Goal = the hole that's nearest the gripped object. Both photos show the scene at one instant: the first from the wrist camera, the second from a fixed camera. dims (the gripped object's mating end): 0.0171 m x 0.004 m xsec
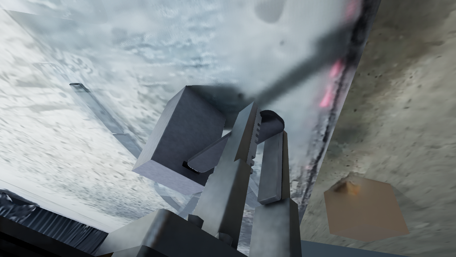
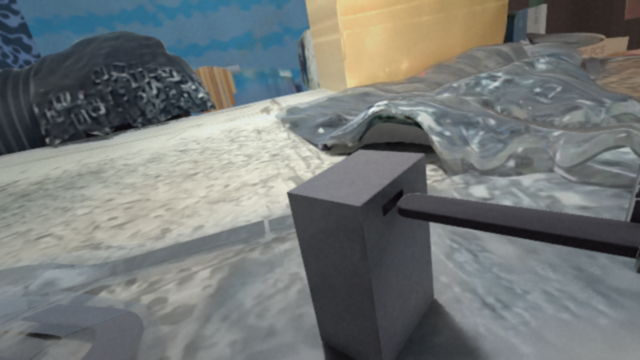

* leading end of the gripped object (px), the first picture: (193, 167)
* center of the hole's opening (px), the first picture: (191, 167)
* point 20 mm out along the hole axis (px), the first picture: (206, 162)
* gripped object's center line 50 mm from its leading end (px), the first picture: (233, 144)
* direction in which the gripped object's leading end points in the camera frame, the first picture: [-0.64, 0.43, 0.64]
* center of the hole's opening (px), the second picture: (393, 202)
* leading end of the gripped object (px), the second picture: (400, 202)
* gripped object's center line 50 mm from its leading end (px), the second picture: (546, 225)
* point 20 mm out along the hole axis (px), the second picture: (440, 210)
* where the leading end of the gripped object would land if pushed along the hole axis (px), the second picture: (393, 201)
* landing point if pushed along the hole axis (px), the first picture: (191, 168)

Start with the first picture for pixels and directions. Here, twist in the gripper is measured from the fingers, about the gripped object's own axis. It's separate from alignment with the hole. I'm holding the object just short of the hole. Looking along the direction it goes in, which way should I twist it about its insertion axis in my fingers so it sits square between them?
Clockwise

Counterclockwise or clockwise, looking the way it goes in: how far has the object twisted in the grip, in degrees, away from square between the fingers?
counterclockwise, 5 degrees

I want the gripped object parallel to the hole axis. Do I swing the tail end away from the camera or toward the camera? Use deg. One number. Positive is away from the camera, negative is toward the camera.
+2

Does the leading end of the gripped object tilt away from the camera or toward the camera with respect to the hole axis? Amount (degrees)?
away, 2°

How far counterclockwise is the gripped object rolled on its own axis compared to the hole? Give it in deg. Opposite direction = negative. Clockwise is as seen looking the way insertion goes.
-4
